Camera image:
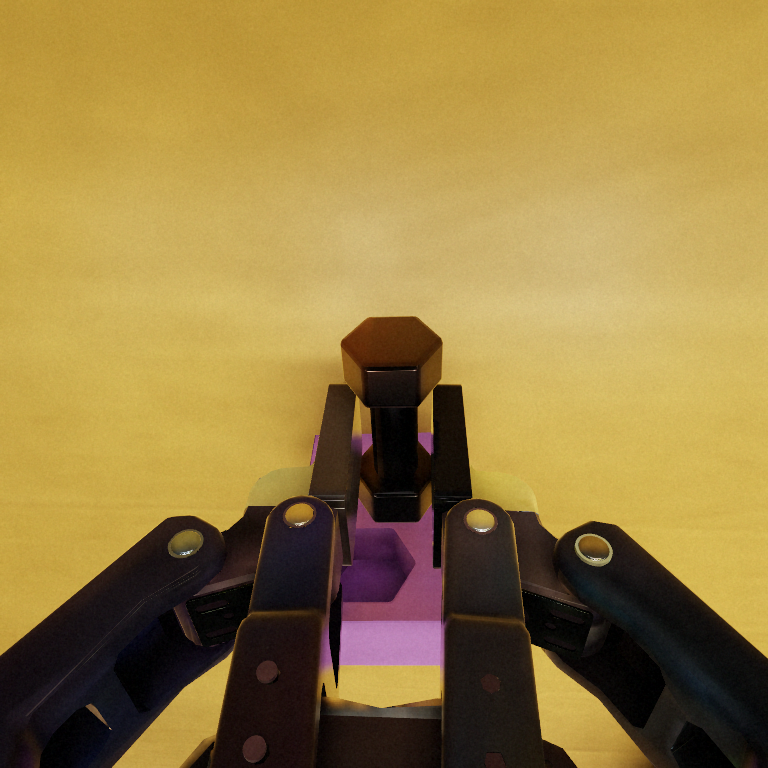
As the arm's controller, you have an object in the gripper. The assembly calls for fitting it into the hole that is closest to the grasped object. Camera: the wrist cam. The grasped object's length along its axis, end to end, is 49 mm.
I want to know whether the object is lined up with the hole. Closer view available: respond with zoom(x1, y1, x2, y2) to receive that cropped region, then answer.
zoom(210, 260, 610, 660)
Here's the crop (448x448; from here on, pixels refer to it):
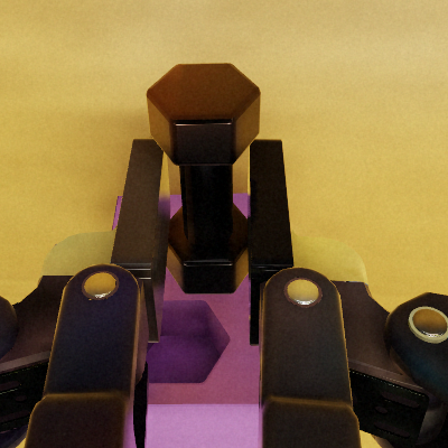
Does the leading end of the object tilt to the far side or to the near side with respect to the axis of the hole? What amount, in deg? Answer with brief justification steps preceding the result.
Leading end at (209, 264)
30 mm back along its center line: (205, 166)
If it were straight, that would be at (203, 166)
The difference has a component of 0.1 px to the near side
At about 3.24 px/mm, that's 0.1 / 3.24 = 0.0 mm
Its tail end leans asin(0.0 / 30) = 0° that way
So: 0 deg
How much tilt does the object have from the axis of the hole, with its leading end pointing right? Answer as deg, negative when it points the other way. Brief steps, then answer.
Leading end at (209, 264)
30 mm back along its center line: (205, 166)
If it were straight, that would be at (203, 166)
The difference has a component of 2.7 px right
At about 4.92 px/mm, that's 2.7 / 4.92 = 0.5 mm
Its tail end leans asin(0.5 / 30) = 1° that way, so its leading end points left
So: -1
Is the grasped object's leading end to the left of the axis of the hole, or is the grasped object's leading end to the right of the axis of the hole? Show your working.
Leading end at (209, 264), hole at (177, 339)
Gap along the axis ≈ 28.4 mm
Pushed straight in, it lands at (214, 337)
Its miss has a component of 37.0 px right
Scale that way ≈ 3.88 px/mm
Offset = 37.0 / 3.88 = 9.5 mm
So: right
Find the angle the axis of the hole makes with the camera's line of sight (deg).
35 deg
